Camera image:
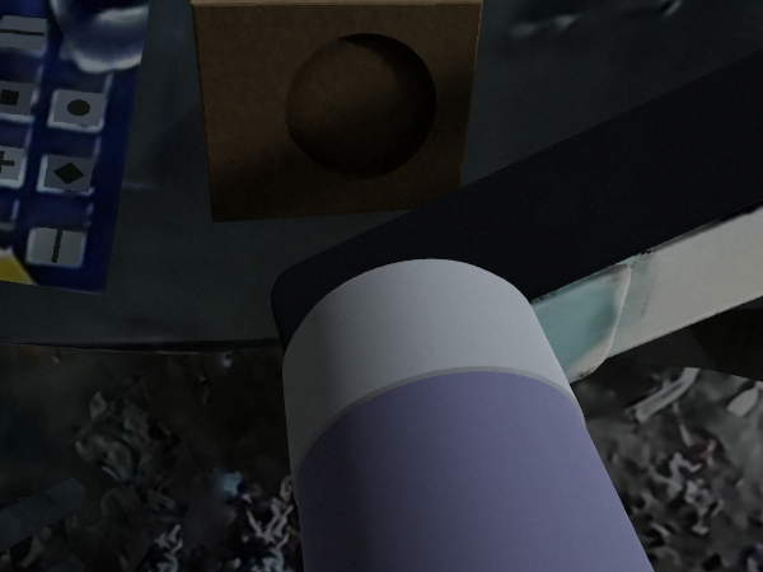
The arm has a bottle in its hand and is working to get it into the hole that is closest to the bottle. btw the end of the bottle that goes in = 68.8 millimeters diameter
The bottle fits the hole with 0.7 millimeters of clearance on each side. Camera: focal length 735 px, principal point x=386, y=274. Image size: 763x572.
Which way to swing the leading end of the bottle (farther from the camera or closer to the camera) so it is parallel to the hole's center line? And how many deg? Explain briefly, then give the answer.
If it were straight, the bottle would be seen about 43° from end-on
It's seen about 48° from end-on
Its tail end leans 48 - 43 = 5° farther from the camera, so its leading end points closer to the camera
=> 5° farther

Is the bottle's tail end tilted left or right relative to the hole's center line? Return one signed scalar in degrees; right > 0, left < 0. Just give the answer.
-4

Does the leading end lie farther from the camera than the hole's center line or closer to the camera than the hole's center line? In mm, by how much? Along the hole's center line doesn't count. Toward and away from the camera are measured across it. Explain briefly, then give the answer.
Leading end at x=408, y=347, hole at x=362, y=111
Gap along the axis ≈ 164.9 mm
Pushed straight in, it lands at x=321, y=112
Its miss has a component of 14.8 px closer to the camera
Scale that way ≈ 2.07 px/mm
Offset = 14.8 / 2.07 = 7.1 mm
=> 7.1 mm closer

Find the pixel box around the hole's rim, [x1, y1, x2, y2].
[284, 33, 435, 180]

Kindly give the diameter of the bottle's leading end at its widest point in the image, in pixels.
237

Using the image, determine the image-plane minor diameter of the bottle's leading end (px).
160

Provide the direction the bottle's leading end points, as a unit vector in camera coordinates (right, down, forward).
[-0.18, -0.65, 0.74]

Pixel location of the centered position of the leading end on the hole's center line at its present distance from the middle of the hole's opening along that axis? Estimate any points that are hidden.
x=473, y=340
